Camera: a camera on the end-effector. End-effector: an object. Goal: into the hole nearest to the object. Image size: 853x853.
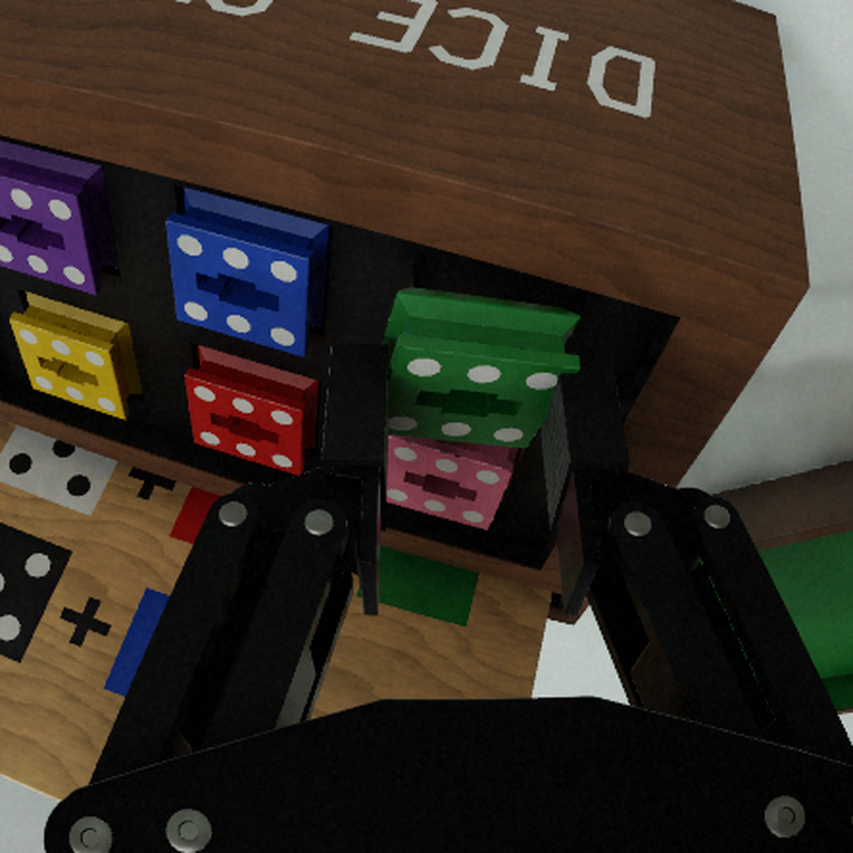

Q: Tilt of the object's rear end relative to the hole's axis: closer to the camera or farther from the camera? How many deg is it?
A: 6° farther

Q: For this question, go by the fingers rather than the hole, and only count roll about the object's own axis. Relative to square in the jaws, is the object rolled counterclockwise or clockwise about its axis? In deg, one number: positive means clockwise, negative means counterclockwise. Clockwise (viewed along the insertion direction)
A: 10

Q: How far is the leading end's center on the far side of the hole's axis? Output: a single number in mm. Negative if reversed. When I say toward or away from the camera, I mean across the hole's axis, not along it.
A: -11.4

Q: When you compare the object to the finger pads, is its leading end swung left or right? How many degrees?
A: 0°

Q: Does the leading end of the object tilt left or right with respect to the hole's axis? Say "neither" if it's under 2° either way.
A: left

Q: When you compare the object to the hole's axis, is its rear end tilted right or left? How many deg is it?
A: 14° right

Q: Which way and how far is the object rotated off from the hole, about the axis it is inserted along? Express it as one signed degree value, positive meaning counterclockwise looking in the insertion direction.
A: -5°

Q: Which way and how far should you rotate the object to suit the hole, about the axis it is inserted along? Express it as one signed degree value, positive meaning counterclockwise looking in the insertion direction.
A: +5°
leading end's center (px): (468, 339)
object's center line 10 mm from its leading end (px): (469, 397)
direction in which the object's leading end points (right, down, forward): [0.00, -0.83, 0.56]
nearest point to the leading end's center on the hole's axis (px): (469, 387)
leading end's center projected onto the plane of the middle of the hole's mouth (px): (485, 280)
